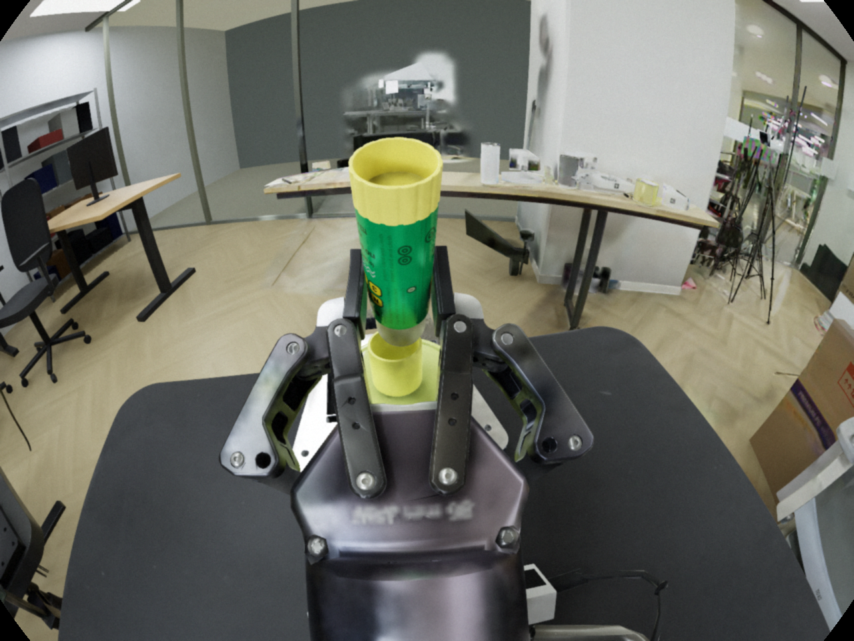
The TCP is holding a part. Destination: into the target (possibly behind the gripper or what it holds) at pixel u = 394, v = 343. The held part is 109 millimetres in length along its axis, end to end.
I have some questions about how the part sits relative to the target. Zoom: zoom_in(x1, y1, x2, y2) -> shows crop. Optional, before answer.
zoom_in(280, 140, 560, 420)
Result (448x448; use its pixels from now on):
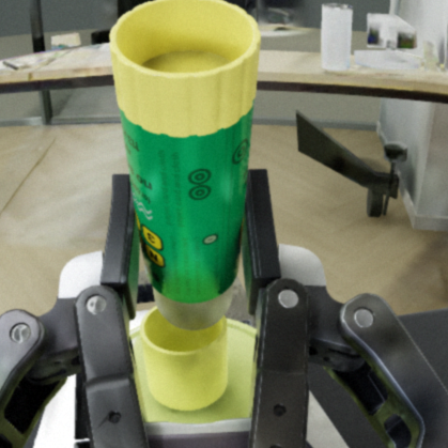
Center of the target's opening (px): [183, 325]
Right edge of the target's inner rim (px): [222, 322]
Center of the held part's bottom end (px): [193, 299]
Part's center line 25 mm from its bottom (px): [191, 261]
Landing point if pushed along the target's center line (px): [194, 314]
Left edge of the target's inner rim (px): [143, 327]
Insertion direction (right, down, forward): [0.00, 0.80, 0.60]
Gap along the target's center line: 6.7 mm
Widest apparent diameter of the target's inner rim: 79 px
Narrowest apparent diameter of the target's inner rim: 51 px
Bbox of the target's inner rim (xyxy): [144, 300, 222, 351]
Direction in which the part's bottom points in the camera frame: [-0.04, 0.50, 0.86]
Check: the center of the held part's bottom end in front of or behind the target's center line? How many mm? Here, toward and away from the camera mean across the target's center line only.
5.5 mm behind
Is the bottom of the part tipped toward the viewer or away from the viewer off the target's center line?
Away
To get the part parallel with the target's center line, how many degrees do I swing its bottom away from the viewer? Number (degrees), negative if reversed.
-23.4
